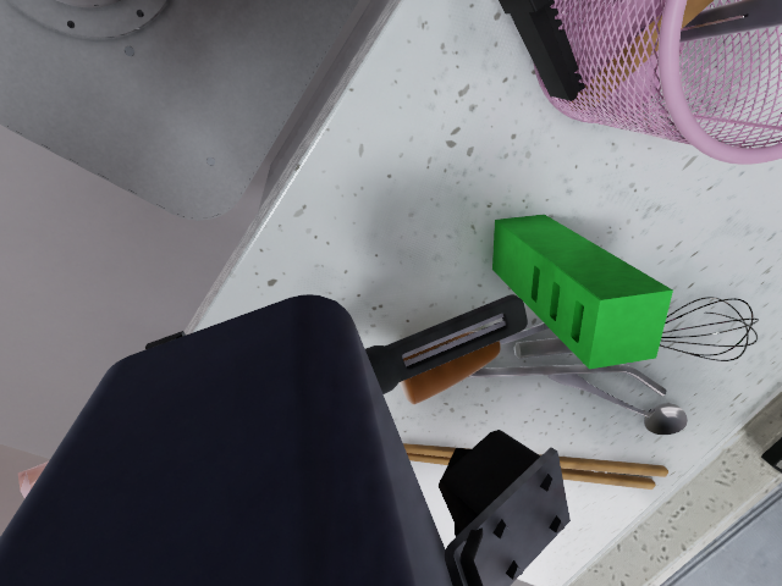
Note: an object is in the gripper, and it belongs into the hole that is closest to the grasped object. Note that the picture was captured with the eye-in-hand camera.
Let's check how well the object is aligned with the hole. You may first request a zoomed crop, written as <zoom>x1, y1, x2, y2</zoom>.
<zoom>380, 200, 580, 400</zoom>
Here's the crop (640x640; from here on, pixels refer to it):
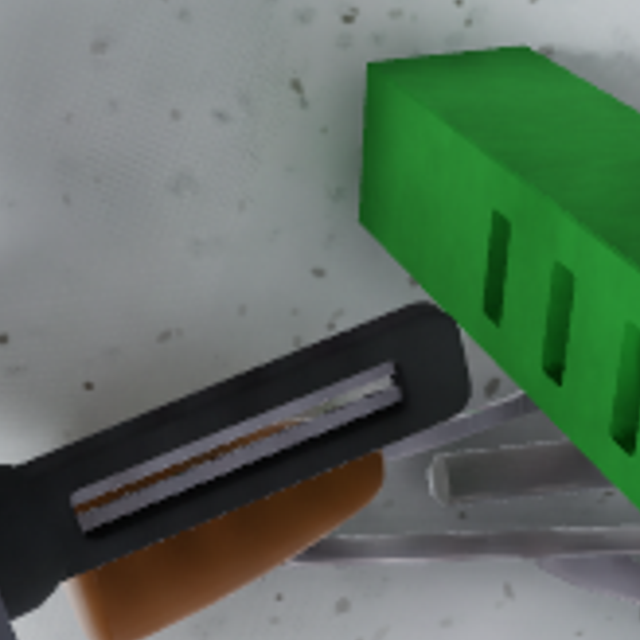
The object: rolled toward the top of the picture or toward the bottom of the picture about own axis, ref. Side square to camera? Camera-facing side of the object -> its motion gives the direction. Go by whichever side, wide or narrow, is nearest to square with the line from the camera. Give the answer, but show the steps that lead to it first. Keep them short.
Across its leading end, its midline runs from [448, 302] to [469, 396]
Square to the camera, that would run from [435, 299] to [482, 401]
So it's rolled about 33° toward the bottom of the picture
Answer: down
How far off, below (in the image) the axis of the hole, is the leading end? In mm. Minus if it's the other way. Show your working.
Leading end at [459, 350], hole at [557, 323]
Gap along the axis ≈ 15.4 mm
Pushed straight in, it lands at [572, 334]
Its miss has a component of 12.6 px toward the bottom of the picture
Scale that way ≈ 7.74 px/mm
Offset = 12.6 / 7.74 = 1.6 mm
Answer: +1.6
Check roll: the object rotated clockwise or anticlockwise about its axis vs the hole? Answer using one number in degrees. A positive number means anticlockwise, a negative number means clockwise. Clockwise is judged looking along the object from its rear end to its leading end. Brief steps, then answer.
Across its leading end, its midline runs from [448, 302] to [469, 396]
Matched to the hole, that would run from [450, 304] to [467, 394]
So it's rolled about 4° anticlockwise
Answer: +4
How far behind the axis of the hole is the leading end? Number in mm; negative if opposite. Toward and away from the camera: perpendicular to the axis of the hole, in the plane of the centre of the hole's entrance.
-3.2
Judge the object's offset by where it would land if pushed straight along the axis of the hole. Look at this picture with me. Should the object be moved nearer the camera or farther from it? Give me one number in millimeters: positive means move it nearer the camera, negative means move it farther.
-3.2 mm
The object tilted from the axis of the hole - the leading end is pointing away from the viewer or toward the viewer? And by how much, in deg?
4° toward
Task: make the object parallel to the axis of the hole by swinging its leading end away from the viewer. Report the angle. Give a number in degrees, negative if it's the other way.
+4
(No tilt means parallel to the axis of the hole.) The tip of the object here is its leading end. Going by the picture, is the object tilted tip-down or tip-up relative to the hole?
tip-up
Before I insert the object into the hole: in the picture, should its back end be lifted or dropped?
Lifted
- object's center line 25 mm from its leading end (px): [279, 424]
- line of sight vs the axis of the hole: 63°
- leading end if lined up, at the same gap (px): [446, 339]
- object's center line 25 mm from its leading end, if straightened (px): [270, 376]
